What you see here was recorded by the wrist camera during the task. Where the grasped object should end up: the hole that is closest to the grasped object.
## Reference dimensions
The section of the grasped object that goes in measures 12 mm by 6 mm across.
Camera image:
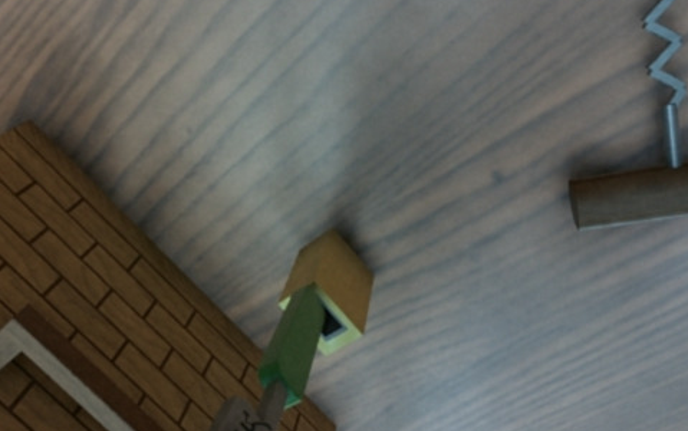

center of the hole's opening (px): (321, 317)
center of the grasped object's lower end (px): (310, 301)
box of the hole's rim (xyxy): [299, 297, 343, 337]
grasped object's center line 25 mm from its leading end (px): (299, 330)
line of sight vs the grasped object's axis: 21°
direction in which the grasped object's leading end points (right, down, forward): [0.19, -0.21, 0.96]
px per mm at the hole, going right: 3.0
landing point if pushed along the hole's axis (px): (313, 292)
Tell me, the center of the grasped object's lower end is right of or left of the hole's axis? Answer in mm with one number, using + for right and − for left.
-5
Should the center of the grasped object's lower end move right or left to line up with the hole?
right
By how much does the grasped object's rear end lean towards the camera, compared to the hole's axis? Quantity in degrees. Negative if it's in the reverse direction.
+14
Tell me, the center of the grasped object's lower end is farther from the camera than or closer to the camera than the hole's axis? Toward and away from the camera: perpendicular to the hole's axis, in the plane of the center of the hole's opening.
closer
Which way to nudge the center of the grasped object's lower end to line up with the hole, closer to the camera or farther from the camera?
farther
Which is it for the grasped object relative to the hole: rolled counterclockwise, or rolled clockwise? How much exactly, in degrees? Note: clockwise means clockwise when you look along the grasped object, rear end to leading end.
8° clockwise
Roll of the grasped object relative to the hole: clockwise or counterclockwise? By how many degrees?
8° clockwise
